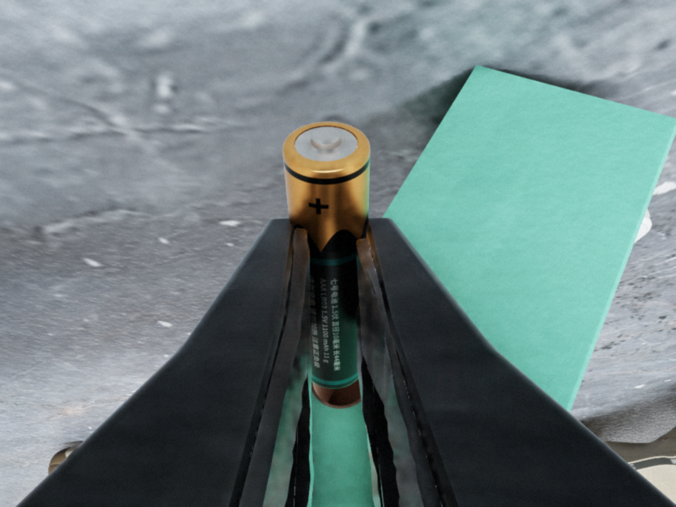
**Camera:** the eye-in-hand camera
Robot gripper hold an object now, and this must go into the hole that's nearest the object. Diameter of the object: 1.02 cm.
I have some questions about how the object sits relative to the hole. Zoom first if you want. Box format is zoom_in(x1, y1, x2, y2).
zoom_in(160, 140, 510, 490)
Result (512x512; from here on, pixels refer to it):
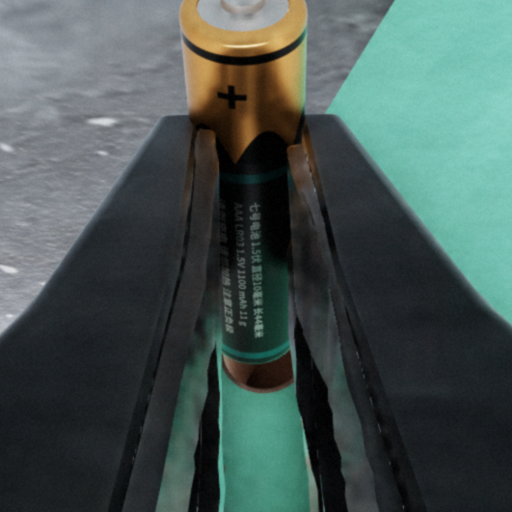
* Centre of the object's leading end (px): (254, 329)
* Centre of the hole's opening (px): (264, 346)
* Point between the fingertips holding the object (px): (249, 183)
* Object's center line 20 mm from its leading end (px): (250, 209)
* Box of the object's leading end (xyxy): [210, 293, 299, 368]
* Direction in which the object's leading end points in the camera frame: [0.02, 0.72, 0.69]
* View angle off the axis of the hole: 21 deg
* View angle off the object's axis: 35 deg
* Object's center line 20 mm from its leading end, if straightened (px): (226, 253)
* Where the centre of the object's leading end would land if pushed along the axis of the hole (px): (266, 361)
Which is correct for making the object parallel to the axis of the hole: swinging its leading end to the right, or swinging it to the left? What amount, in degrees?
11 deg right
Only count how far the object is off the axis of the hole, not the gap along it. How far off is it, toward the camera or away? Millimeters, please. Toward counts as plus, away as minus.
+2 mm
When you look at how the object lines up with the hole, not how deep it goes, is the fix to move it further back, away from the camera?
Yes
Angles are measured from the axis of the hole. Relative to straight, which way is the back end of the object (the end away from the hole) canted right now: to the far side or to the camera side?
Far side
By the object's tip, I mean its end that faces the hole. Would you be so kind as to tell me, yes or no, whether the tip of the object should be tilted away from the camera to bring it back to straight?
Yes
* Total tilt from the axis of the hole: 16 deg
